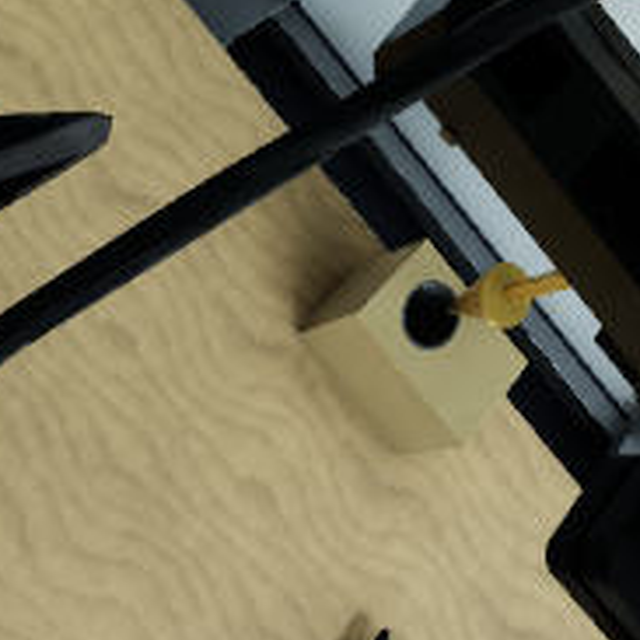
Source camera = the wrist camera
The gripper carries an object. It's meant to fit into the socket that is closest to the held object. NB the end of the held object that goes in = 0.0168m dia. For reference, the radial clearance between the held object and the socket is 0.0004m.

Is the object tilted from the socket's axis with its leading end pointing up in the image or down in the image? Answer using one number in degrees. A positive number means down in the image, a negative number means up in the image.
-1.0

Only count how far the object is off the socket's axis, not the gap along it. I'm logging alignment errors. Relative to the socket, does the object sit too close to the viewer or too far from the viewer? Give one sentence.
It sits too far from the viewer.

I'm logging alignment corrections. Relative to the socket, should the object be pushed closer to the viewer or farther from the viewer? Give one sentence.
It should be pushed closer to the viewer.

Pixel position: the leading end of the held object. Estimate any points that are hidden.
[449, 309]

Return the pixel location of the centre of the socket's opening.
[431, 314]

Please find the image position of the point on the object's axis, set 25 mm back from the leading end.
[491, 298]

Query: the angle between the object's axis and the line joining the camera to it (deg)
27.7

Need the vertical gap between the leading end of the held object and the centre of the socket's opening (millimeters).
7.7

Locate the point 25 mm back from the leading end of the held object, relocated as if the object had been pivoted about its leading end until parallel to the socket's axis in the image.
[489, 297]

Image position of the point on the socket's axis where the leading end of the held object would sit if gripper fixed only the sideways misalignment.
[443, 311]

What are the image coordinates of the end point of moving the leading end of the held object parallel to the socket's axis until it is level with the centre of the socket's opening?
[438, 312]

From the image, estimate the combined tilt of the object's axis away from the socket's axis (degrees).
1.6
